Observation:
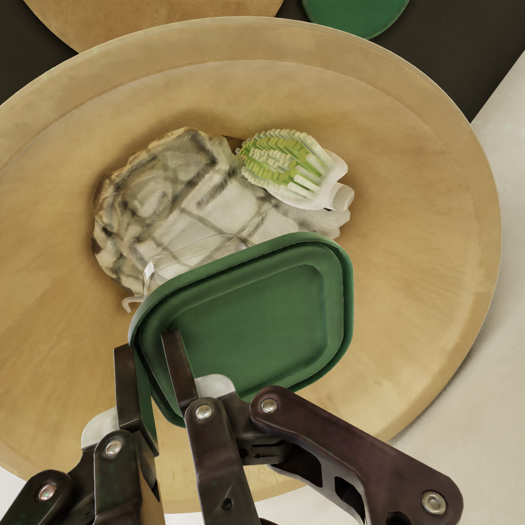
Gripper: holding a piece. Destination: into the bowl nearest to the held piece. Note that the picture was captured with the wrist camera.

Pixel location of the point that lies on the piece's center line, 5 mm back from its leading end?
[256, 343]
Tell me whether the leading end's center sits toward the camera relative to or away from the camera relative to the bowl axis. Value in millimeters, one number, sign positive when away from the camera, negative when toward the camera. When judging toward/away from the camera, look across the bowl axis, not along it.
-33.7
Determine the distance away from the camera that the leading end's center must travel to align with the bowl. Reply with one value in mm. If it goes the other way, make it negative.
+33.7
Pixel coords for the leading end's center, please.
[251, 335]
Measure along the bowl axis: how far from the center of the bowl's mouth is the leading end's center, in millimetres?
36.7 mm
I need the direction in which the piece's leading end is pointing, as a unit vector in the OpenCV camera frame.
[-0.39, -0.57, 0.72]
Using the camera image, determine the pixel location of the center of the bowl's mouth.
[251, 336]
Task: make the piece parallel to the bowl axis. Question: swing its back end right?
no
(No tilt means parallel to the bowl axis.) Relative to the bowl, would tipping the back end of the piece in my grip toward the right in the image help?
No
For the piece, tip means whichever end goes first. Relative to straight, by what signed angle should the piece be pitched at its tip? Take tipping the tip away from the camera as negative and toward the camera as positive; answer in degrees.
-8.8°
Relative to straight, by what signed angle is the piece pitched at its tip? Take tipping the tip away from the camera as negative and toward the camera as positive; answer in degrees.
+8.8°
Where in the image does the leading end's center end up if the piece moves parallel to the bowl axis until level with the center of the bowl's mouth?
[236, 288]
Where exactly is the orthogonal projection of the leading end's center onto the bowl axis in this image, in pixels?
[267, 385]
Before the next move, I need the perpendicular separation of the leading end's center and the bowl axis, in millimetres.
33.7 mm
